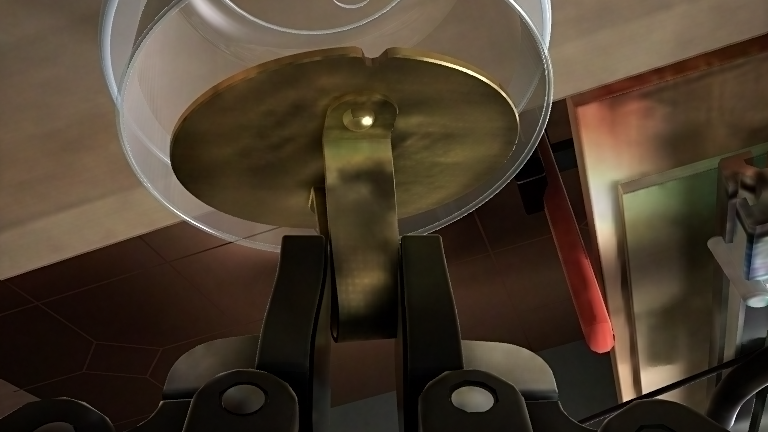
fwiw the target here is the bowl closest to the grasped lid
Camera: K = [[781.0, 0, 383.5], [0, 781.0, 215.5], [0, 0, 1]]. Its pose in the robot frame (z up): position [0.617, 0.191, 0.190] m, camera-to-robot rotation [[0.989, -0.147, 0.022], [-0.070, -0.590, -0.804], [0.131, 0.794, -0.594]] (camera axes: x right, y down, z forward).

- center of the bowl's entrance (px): x=341, y=132
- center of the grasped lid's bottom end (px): x=347, y=150
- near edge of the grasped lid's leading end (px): x=332, y=46
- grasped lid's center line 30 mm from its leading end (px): x=365, y=315
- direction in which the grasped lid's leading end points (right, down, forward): [-0.12, -0.90, 0.41]
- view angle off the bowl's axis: 47°
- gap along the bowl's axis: 17.0 mm
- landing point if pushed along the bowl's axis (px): x=337, y=82

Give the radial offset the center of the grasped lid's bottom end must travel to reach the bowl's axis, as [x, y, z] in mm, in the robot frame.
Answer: [-0.8, -13.6, 0.0]

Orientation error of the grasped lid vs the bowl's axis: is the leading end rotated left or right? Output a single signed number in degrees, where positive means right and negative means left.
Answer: 1

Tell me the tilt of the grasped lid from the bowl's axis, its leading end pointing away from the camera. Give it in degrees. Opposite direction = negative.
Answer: -12

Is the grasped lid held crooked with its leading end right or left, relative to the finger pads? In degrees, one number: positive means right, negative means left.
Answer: -6

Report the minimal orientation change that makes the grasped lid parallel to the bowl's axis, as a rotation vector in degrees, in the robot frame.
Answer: [-12, 2, 0]

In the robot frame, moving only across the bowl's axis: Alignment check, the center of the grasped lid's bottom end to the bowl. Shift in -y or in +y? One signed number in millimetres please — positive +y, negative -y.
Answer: -13.6

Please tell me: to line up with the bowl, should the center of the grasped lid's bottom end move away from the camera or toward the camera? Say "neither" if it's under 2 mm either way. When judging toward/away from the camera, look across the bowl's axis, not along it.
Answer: away

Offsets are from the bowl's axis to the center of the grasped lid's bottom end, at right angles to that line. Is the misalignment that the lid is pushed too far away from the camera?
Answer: No

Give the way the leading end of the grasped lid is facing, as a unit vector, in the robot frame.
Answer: [0.03, 0.21, -0.98]
